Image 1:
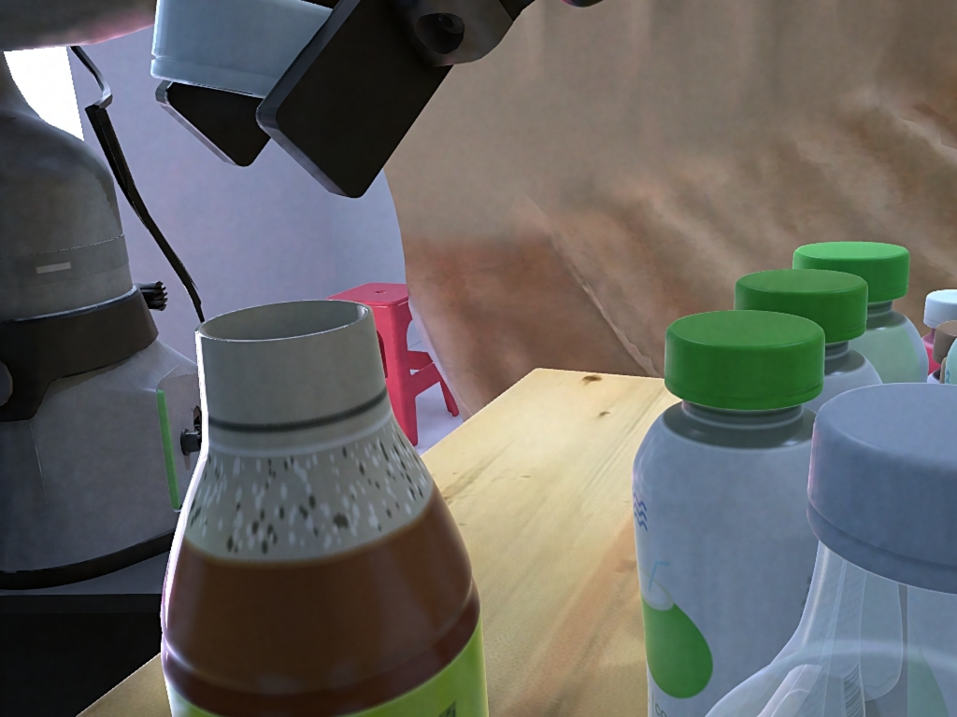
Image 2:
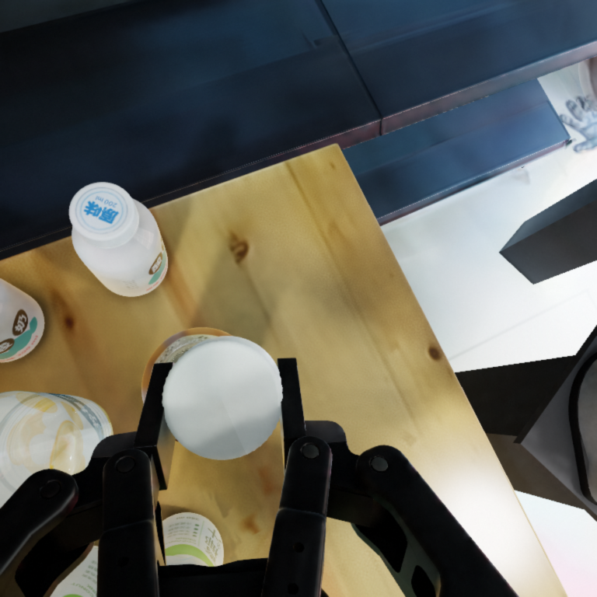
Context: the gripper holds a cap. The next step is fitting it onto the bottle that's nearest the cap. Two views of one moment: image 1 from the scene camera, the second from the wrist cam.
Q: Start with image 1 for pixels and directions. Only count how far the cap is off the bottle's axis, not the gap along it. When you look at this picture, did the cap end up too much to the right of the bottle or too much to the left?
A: right
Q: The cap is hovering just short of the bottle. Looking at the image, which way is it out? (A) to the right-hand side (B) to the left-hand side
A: A
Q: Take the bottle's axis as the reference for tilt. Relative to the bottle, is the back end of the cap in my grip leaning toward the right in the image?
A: Yes
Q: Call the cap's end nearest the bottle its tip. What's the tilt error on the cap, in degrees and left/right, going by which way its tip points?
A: 13.6° left
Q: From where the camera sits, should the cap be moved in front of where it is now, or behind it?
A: in front
